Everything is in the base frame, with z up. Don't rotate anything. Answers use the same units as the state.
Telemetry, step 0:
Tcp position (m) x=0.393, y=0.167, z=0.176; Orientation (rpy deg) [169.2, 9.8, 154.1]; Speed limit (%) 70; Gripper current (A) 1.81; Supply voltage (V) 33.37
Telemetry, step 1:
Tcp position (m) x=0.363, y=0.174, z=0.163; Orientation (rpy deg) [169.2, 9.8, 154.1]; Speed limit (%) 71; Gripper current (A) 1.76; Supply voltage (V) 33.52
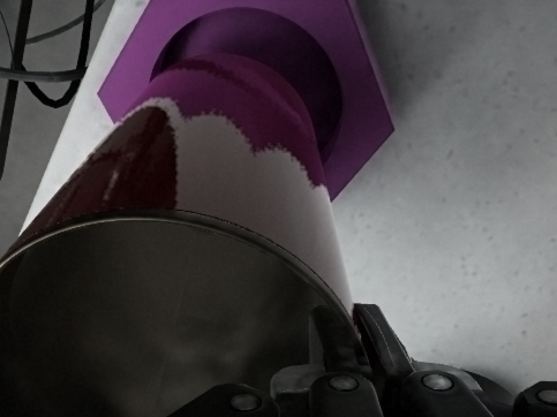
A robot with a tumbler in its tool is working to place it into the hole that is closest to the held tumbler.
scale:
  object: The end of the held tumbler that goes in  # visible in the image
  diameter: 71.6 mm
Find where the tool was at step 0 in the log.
x=0.393, y=0.167, z=0.176
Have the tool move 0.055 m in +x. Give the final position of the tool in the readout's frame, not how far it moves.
x=0.418, y=0.174, z=0.163
